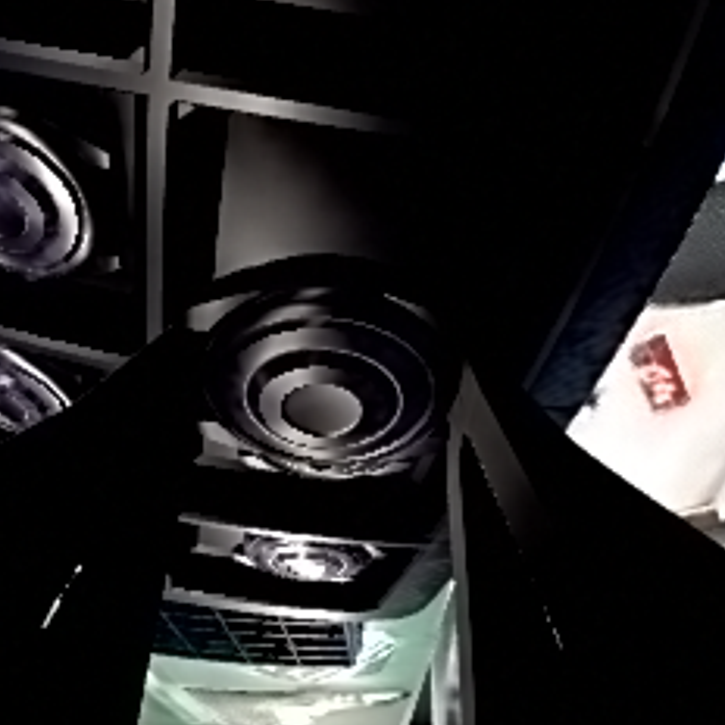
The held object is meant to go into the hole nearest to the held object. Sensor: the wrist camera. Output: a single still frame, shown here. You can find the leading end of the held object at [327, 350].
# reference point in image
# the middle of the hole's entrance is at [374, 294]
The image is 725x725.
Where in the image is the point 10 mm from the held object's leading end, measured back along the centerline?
[323, 397]

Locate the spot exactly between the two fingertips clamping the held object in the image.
[326, 361]

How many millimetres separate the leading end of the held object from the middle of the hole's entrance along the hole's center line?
9.4 mm

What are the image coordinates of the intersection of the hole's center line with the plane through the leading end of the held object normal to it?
[374, 337]

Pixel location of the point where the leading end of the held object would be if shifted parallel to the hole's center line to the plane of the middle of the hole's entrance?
[329, 307]

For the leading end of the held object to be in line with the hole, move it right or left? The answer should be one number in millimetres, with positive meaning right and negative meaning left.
7.2

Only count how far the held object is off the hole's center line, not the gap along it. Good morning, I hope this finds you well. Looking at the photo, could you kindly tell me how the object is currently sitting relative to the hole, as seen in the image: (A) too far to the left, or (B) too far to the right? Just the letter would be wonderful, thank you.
A

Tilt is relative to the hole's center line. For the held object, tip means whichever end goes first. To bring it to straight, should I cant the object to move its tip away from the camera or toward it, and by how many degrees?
Tip toward the camera, 6°

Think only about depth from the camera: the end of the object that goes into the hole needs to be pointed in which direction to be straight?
Toward the camera

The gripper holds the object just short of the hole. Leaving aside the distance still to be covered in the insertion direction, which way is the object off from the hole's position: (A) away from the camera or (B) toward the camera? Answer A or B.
A
